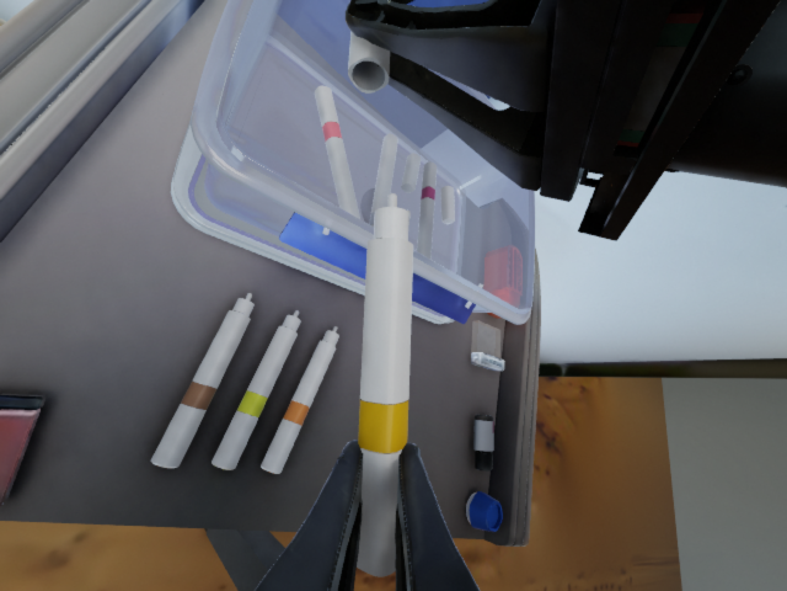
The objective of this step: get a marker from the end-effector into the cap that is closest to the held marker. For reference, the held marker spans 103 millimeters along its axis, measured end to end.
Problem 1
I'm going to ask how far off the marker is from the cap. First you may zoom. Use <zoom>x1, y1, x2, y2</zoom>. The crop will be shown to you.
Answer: <zoom>230, 50, 580, 400</zoom>
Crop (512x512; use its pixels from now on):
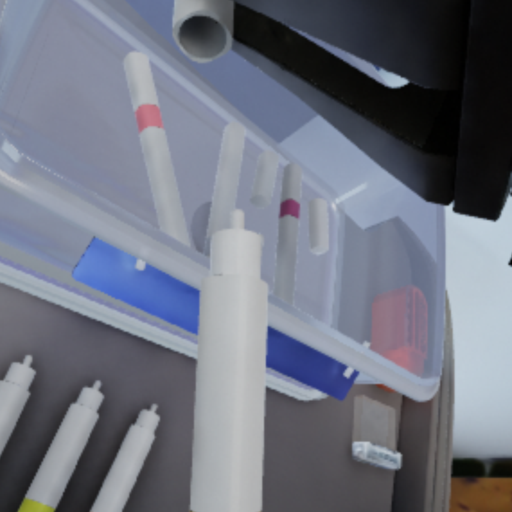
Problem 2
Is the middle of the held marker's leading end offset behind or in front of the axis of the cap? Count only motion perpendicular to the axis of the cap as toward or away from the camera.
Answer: In front
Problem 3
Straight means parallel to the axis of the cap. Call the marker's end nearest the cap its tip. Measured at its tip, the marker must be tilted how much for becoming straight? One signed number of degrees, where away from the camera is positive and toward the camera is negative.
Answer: +7°
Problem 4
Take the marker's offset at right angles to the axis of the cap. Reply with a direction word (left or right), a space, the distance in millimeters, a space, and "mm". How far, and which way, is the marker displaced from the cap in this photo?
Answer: right 9 mm
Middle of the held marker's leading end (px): (237, 209)
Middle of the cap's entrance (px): (202, 37)
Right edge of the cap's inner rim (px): (226, 40)
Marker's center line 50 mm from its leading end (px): (227, 455)
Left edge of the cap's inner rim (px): (178, 35)
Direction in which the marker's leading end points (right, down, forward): [0.04, -0.99, 0.12]
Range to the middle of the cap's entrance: 13.2 cm
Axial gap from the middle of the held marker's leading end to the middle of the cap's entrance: 44 mm
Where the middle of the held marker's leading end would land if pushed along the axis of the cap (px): (243, 37)
